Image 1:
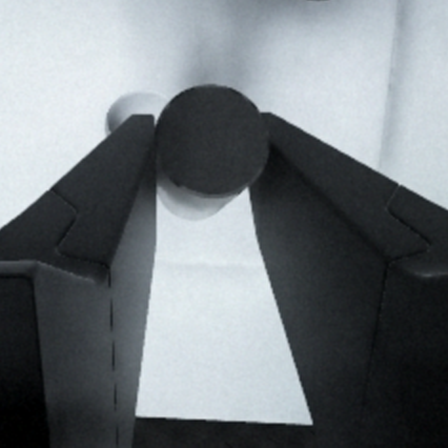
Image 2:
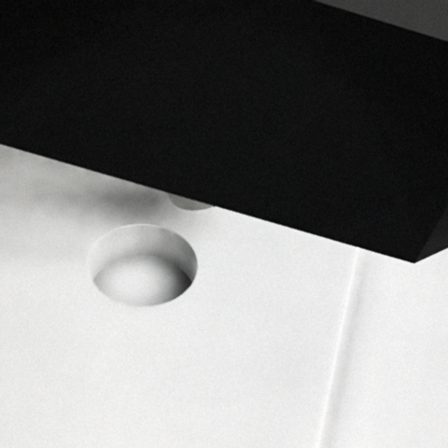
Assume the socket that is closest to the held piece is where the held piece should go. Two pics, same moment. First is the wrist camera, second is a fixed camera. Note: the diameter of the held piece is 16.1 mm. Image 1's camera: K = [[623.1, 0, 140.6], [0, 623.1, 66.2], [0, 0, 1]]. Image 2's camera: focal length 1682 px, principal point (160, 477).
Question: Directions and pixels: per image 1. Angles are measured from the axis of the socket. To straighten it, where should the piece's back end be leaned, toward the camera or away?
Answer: It should be leaned away from the camera.
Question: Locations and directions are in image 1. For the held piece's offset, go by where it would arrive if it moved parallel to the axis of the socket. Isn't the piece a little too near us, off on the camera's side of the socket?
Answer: No
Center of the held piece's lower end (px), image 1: (193, 182)
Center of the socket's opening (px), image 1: (142, 126)
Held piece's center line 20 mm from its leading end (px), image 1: (198, 168)
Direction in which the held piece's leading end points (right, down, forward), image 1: [0.03, 0.30, 0.95]
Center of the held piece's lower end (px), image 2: (214, 173)
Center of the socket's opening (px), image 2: (142, 264)
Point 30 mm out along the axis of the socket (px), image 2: (144, 122)
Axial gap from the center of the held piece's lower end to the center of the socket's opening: 10.9 mm
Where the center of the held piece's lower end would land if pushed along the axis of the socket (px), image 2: (211, 222)
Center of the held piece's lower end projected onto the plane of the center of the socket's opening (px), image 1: (189, 165)
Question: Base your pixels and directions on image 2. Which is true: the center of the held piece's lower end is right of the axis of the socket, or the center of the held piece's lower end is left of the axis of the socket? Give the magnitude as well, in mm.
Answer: 10.7 mm right
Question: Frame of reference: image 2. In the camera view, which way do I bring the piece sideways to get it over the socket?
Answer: To the left
